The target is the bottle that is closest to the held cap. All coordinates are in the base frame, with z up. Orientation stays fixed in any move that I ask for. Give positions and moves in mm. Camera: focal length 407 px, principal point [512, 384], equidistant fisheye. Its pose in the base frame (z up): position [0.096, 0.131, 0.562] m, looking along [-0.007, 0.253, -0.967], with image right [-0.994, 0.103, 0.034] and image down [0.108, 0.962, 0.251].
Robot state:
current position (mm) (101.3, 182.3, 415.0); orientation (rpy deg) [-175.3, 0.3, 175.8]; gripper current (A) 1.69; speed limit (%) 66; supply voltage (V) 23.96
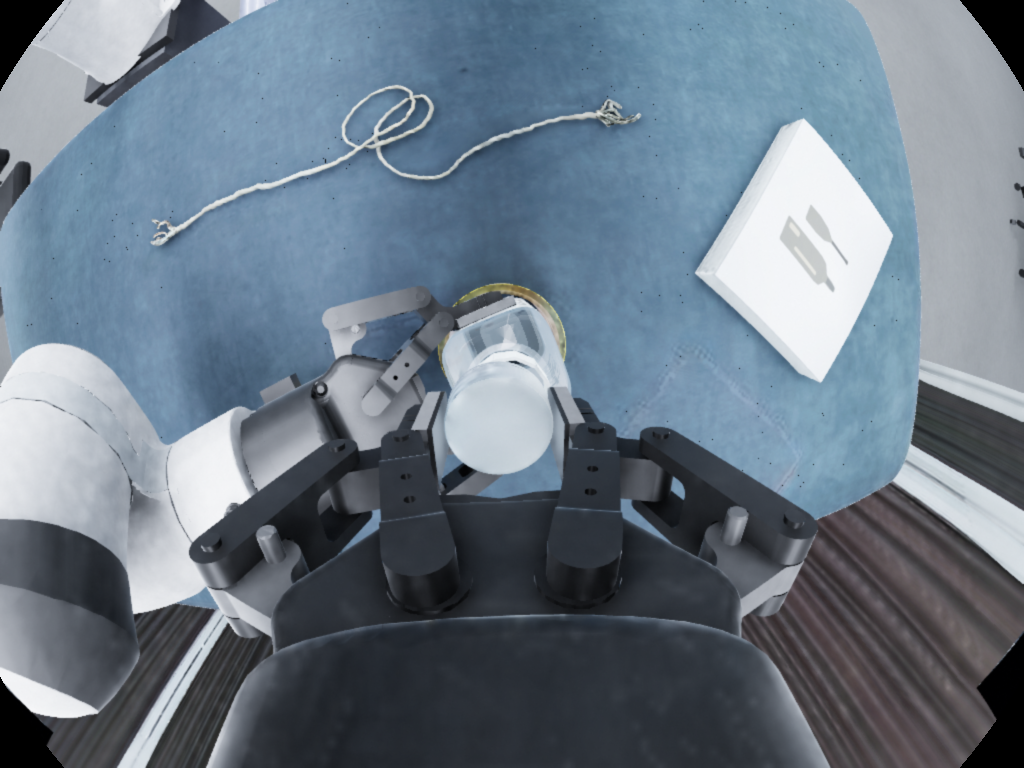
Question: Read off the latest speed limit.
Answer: 66%
